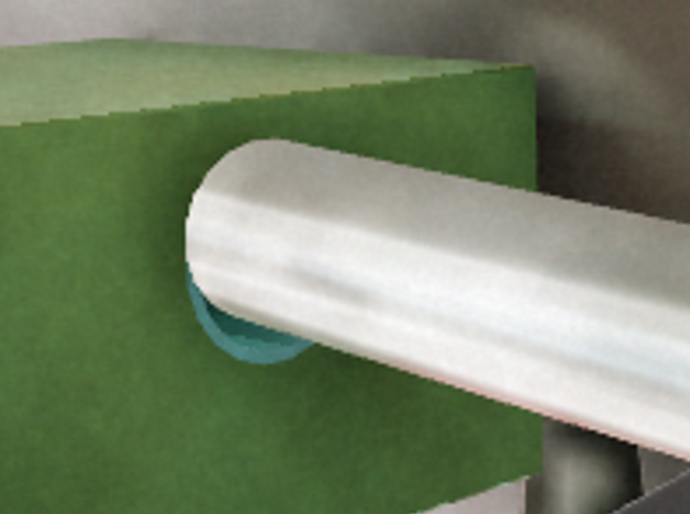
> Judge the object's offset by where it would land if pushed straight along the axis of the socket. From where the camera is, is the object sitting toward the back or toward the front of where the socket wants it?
front
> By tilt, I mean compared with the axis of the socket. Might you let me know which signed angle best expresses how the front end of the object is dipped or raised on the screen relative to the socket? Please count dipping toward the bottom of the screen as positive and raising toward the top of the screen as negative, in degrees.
-4°
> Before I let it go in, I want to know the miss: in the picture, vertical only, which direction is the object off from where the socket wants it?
Up
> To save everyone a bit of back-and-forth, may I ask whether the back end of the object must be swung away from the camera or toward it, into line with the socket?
Away
